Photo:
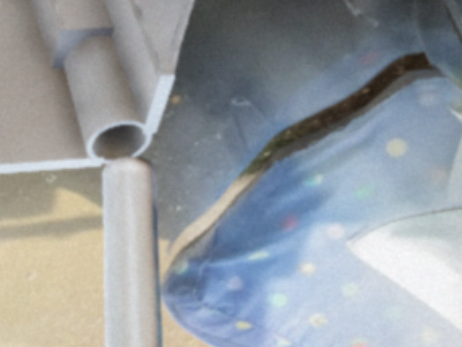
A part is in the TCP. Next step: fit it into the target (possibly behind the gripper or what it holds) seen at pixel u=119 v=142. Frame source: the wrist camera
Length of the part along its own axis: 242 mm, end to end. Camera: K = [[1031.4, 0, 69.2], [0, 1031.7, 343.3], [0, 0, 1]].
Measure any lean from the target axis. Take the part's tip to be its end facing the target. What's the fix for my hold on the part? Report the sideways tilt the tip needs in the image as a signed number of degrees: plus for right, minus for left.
-12°
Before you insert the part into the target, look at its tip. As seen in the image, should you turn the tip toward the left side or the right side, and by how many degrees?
The left side, 12 degrees
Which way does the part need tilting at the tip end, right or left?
Left
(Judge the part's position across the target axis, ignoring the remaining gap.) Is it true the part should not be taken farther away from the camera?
Yes
